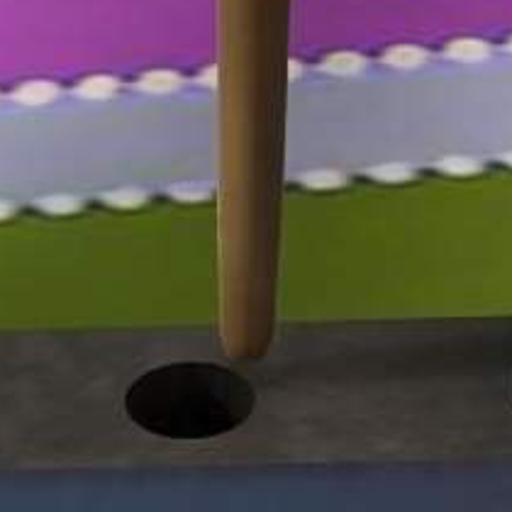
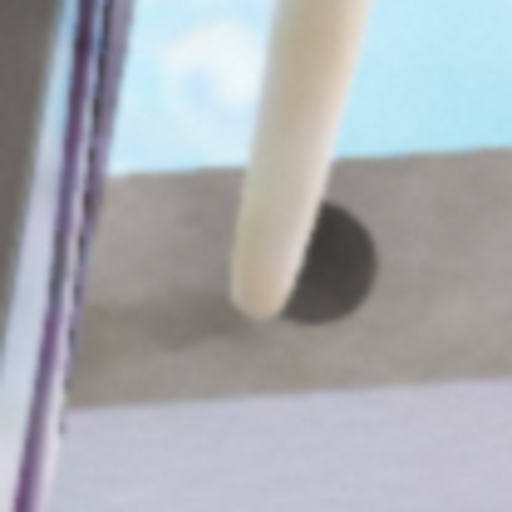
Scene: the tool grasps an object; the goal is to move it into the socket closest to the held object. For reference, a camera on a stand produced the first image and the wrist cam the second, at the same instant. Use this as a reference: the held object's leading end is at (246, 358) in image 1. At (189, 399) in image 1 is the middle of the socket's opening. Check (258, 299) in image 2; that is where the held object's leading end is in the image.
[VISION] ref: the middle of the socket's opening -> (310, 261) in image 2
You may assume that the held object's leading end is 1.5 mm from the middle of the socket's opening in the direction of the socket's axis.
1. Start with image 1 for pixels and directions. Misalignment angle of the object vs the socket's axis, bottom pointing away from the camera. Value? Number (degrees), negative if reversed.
-6
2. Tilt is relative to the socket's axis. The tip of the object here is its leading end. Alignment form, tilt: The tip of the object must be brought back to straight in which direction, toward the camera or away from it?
The tip must be brought back 6° away from the camera.
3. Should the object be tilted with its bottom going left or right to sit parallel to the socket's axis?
right
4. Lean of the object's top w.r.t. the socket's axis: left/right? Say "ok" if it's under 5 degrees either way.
ok
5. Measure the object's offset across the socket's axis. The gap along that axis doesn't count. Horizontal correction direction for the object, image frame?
left
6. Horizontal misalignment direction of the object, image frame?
right
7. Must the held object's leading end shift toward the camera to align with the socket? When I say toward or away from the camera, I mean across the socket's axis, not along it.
yes
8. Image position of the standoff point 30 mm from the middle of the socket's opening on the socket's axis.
(180, 70)
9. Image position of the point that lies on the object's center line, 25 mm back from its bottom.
(255, 72)
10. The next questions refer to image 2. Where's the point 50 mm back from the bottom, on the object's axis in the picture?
(295, 99)
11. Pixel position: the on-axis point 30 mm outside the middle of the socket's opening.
(348, 108)
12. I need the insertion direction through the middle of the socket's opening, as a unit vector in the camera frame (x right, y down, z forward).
[-0.01, 0.40, 0.92]
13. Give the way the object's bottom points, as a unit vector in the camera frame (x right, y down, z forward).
[0.02, 0.30, 0.95]
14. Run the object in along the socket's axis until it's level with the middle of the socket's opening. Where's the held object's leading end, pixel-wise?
(256, 305)
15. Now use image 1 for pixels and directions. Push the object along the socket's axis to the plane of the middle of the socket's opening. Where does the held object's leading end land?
(246, 373)
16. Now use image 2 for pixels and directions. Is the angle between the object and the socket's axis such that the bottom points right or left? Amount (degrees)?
0 degrees
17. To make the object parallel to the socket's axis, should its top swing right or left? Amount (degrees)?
0 degrees
